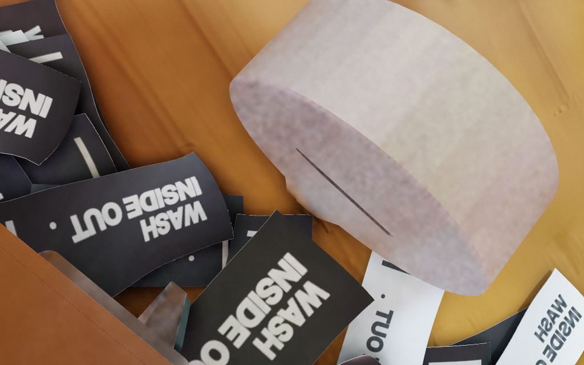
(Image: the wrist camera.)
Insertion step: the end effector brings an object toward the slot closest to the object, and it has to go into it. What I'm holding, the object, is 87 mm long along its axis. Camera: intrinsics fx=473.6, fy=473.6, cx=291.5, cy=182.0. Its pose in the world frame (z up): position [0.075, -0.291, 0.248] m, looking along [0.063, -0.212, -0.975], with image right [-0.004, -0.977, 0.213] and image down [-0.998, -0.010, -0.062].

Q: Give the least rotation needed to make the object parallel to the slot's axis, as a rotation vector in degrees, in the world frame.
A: [3, 3, 0]
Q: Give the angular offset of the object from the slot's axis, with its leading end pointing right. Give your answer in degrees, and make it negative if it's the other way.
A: 1
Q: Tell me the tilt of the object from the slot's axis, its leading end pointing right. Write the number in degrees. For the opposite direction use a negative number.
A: 1
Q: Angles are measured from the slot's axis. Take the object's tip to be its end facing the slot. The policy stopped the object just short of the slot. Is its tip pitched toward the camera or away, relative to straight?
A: Its tip is pitched toward the camera.
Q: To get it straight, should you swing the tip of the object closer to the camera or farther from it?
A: farther
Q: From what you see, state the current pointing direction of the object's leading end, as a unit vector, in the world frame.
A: [0.74, -0.67, 0.07]
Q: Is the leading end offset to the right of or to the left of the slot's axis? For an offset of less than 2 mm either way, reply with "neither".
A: Right
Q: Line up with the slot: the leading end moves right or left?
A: Left
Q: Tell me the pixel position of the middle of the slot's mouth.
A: (344, 193)
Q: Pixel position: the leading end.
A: (327, 252)
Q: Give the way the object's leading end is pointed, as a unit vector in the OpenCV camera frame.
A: [0.66, -0.74, 0.12]
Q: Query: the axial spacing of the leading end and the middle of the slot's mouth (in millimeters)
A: 17.6
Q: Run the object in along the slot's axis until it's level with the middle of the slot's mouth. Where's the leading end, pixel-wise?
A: (363, 208)
